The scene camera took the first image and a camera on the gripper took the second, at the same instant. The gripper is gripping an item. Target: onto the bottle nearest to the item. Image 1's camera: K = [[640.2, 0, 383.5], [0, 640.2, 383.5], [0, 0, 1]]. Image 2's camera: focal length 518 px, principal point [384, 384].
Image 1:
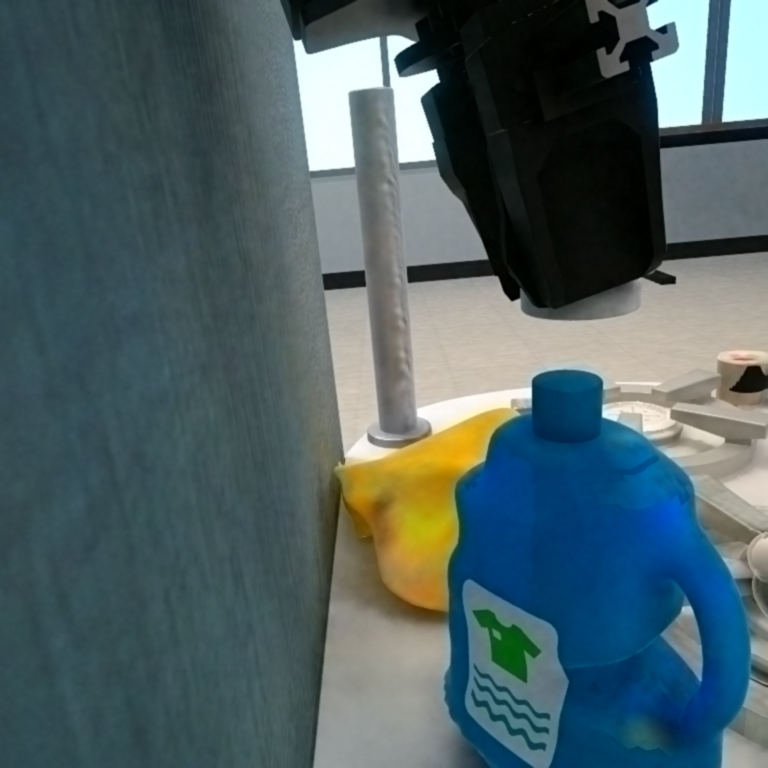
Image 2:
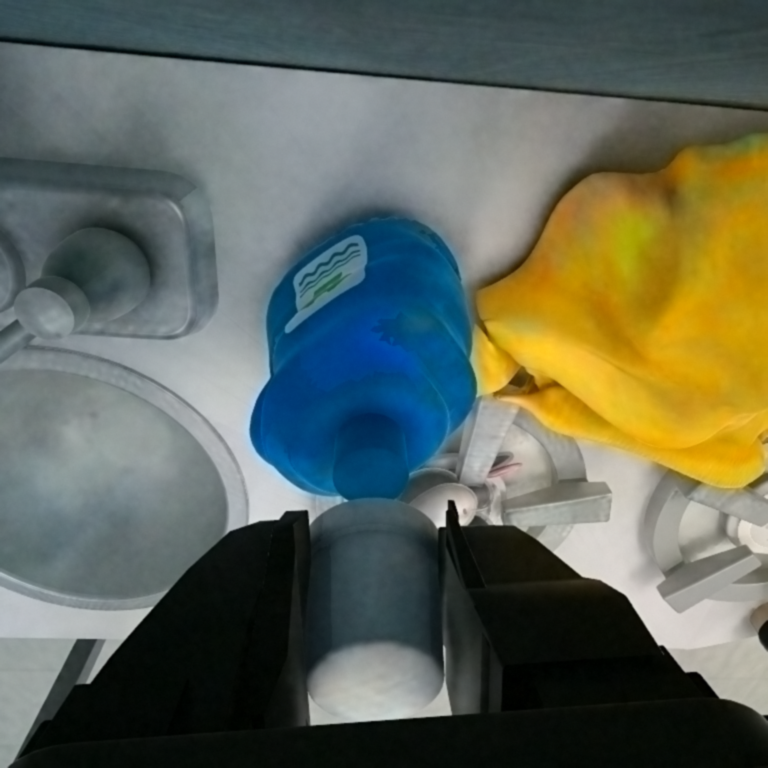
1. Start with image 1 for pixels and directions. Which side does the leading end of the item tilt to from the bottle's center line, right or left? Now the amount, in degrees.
right, 1 deg
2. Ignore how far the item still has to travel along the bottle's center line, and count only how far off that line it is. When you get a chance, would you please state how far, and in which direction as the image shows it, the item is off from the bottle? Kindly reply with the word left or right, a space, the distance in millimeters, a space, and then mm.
right 3 mm
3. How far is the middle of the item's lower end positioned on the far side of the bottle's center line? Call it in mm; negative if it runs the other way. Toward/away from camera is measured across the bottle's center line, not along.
+1
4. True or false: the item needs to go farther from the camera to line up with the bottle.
False
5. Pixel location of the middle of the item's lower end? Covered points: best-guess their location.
[579, 307]
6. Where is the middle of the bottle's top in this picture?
[566, 379]
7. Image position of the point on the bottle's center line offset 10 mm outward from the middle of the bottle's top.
[567, 336]
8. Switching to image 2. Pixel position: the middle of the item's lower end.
[371, 550]
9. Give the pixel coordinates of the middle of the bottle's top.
[370, 478]
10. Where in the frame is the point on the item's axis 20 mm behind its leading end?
[374, 658]
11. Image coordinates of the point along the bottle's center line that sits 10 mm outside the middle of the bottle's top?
[371, 514]
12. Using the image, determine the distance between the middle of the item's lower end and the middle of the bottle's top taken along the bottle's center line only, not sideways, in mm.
16 mm
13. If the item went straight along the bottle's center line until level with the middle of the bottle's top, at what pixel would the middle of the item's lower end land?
[370, 489]
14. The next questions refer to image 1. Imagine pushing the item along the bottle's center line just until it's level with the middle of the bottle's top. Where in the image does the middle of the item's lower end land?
[578, 378]
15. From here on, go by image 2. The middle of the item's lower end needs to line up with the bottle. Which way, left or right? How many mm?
0 mm
